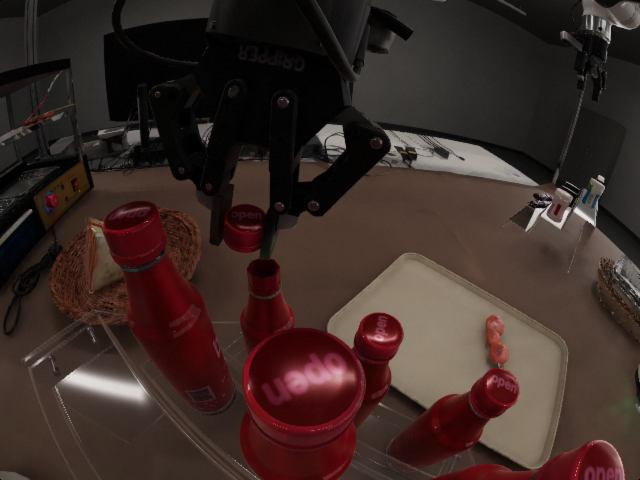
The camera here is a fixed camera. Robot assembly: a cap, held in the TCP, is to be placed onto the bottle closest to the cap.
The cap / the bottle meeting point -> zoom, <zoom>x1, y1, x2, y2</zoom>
<zoom>190, 200, 310, 320</zoom>
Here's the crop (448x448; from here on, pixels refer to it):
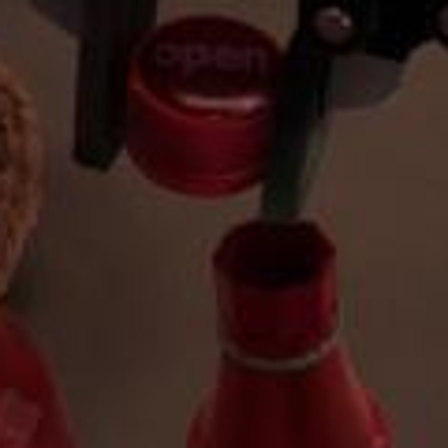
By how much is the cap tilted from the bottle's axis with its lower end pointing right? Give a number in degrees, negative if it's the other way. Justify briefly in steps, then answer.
Lower end at (205, 135)
10 mm back along its center line: (208, 95)
If it were straight, that would be at (201, 87)
The difference has a component of 6.8 px right
At about 5.73 px/mm, that's 6.8 / 5.73 = 1.2 mm
Its rear end leans asin(1.2 / 10) = 7° that way, so its lower end points left
Answer: -7
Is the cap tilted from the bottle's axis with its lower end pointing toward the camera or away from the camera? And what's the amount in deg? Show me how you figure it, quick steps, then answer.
If it were straight, the cap would be seen about 55° from end-on
It's seen about 43° from end-on
Its rear end leans 55 - 43 = 12° toward the camera, so its lower end points away from the camera
Answer: away, 12°
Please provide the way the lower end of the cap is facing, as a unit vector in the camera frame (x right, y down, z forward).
[-0.25, 0.67, 0.70]
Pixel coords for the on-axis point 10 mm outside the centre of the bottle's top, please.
(271, 213)
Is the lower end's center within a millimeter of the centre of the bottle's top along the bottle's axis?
no
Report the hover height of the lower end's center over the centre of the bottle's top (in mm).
26.5 mm
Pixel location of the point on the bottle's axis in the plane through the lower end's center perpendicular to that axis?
(268, 141)
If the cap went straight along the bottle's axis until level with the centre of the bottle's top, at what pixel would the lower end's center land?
(215, 246)
